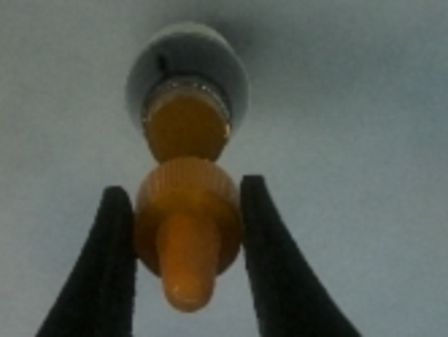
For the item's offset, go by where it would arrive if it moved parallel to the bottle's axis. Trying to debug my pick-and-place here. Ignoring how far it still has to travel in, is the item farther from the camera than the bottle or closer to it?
Farther
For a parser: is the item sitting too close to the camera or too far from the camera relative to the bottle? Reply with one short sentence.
It is too far from the camera.
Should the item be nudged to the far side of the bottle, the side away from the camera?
No
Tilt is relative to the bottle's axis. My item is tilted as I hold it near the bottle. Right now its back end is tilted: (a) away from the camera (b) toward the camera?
a
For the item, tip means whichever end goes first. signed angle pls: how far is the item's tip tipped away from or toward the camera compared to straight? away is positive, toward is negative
-4.9°
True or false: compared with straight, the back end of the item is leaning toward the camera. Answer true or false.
false
